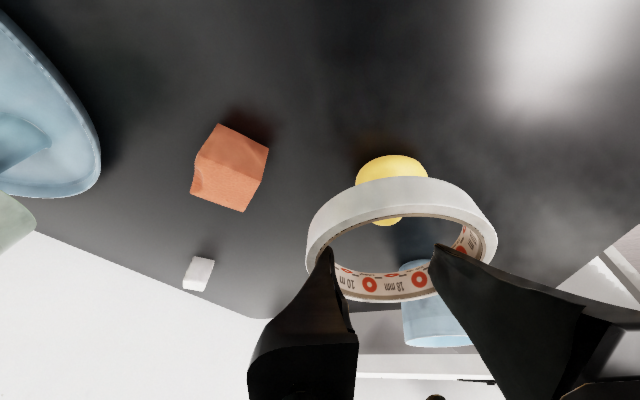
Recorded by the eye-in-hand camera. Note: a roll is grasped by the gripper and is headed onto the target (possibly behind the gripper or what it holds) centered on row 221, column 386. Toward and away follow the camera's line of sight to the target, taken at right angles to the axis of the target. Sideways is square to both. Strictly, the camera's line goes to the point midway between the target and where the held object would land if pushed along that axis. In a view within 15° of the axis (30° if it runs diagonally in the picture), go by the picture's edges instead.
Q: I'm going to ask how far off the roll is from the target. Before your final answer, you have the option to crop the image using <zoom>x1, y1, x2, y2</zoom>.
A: <zoom>250, 70, 540, 360</zoom>
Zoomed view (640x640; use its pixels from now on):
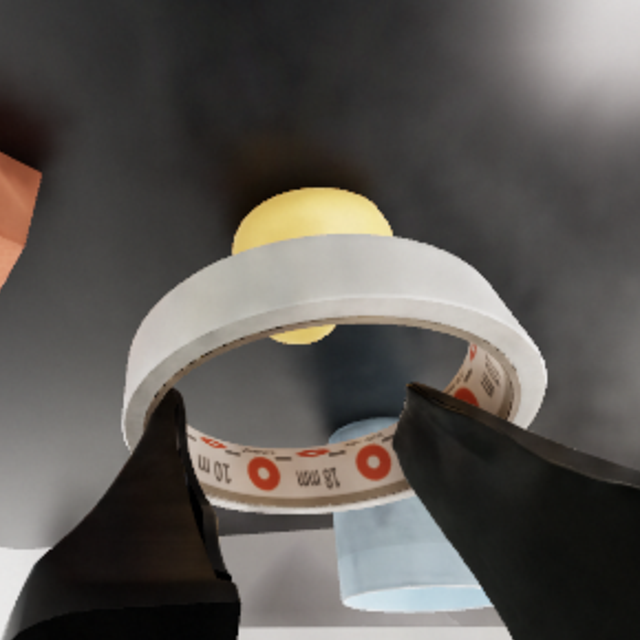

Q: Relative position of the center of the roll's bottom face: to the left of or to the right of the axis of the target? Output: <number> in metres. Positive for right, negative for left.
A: -0.0023

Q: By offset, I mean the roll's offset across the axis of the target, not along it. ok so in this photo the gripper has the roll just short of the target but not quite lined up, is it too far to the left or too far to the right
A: too far to the left

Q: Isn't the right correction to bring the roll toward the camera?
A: No

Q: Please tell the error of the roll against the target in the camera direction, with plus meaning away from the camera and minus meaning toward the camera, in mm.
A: -3.7 mm

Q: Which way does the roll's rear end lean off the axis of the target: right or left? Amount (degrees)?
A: right, 1.4 degrees

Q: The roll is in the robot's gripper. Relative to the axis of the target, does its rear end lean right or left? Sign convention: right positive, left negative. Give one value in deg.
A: 1.4

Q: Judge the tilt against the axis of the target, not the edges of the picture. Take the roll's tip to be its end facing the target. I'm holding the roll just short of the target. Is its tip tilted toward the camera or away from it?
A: Away from the camera.

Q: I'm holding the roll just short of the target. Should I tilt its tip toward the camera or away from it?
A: Toward the camera.
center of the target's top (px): (302, 333)
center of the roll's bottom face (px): (302, 372)
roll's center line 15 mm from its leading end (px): (315, 425)
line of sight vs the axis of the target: 55.6 degrees
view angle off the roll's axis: 54.5 degrees
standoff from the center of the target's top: 0.0142 m
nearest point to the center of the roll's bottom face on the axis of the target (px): (312, 378)
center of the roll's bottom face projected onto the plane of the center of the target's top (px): (292, 328)
